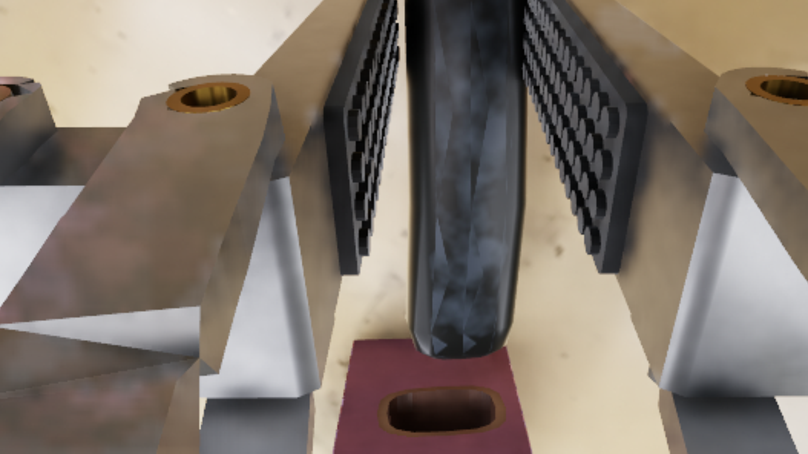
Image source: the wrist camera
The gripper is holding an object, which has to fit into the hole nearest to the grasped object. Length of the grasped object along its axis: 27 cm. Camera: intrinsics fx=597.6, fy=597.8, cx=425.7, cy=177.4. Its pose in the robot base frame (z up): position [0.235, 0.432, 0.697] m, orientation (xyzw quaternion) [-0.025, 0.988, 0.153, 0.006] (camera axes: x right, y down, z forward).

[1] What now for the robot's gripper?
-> Tilt the object's rear end 5° away from the camera, pivoting on its leading end. Shift the object 5 mm left and 3 mm towards the camera. Then push it straight in.
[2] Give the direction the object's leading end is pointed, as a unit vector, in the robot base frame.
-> [-0.06, 0.99, -0.08]
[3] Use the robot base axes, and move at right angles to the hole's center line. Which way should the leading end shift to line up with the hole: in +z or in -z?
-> +z
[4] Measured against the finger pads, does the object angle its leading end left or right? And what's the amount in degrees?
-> 0°
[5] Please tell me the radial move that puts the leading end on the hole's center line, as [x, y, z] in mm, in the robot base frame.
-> [4.6, 0.3, 3.0]
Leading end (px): [458, 348]
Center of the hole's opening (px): [441, 409]
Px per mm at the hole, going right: 4.0
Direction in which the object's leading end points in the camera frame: [0.01, 0.93, 0.38]
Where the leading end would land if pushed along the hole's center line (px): [459, 401]
